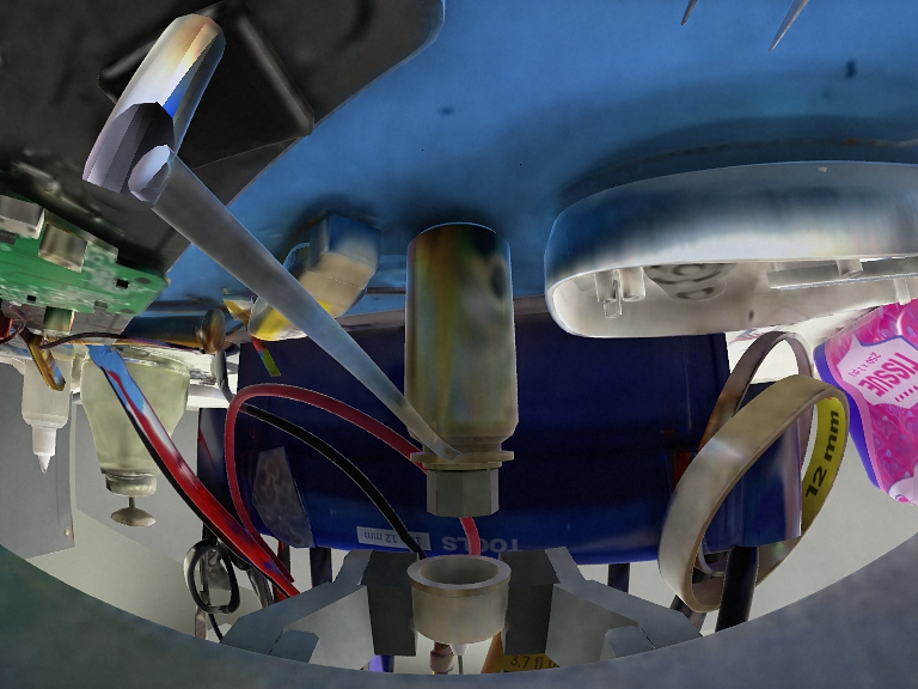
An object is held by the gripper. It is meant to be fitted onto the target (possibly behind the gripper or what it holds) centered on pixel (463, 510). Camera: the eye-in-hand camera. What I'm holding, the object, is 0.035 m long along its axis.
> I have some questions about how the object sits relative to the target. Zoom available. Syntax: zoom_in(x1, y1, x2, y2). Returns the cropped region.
zoom_in(320, 389, 620, 689)
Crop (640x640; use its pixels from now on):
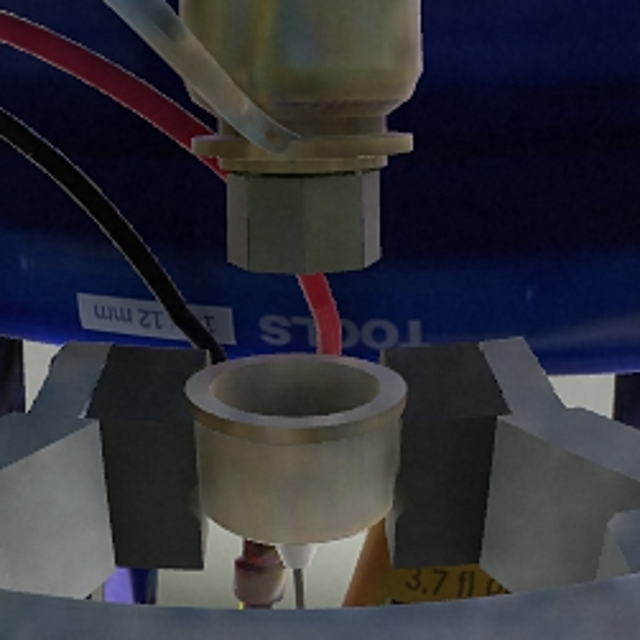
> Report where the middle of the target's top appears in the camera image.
(304, 260)
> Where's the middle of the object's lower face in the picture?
(295, 386)
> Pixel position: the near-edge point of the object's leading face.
(295, 427)
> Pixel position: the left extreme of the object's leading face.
(185, 384)
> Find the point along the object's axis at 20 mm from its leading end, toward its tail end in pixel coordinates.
(296, 568)
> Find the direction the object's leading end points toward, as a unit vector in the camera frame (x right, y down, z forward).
[0.00, -0.98, 0.19]
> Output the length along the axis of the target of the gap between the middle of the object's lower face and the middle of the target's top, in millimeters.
11.3 mm
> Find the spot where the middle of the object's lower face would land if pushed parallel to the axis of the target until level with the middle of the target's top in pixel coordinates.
(293, 266)
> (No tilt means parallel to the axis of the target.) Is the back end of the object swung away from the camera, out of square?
Yes
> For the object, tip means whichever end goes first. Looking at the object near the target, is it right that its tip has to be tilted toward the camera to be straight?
No
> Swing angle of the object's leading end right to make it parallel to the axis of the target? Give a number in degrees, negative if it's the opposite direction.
-1
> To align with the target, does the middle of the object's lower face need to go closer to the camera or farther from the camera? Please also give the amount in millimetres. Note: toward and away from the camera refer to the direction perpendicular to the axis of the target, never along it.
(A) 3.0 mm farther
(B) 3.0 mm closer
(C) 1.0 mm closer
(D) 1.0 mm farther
A
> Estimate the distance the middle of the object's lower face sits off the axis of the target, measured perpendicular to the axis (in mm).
3.1 mm
